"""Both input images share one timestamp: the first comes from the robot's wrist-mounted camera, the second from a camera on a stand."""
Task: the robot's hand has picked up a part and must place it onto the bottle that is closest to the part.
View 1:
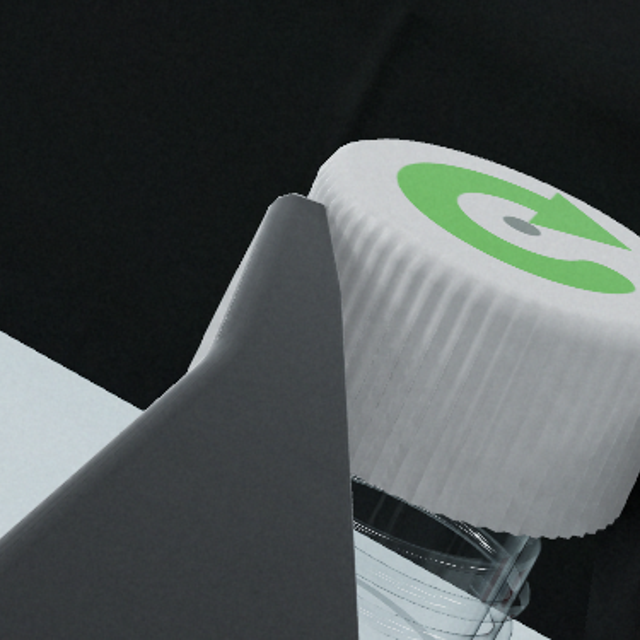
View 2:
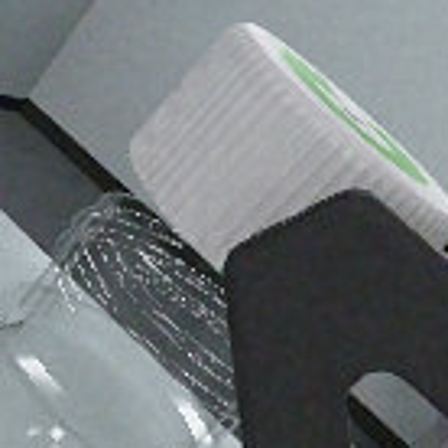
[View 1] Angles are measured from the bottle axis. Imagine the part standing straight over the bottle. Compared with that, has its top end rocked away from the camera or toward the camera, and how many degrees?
Toward the camera, 3.4 degrees.
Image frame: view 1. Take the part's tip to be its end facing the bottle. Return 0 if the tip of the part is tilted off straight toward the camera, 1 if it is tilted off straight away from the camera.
1
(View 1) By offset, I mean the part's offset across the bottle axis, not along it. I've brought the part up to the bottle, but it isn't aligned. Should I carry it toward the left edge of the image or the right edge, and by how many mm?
The left edge, 2 mm
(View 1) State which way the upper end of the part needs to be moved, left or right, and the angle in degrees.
Right, 3.5 degrees
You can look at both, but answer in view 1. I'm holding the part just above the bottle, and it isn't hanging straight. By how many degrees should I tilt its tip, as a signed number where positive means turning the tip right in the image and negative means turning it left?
-3.5°
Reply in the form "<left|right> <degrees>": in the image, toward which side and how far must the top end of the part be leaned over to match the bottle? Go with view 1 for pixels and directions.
right 3.5
